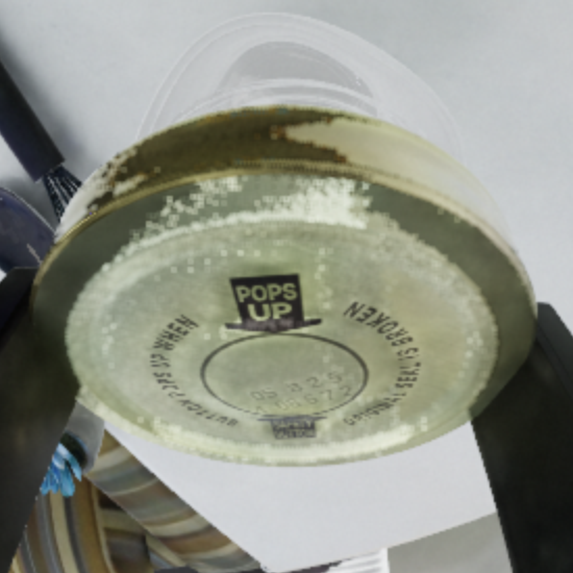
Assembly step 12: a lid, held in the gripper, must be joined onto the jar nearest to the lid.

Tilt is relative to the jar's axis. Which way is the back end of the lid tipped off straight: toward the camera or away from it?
The back end is tipped away from the camera.
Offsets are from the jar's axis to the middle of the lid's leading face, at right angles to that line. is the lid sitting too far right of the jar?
no
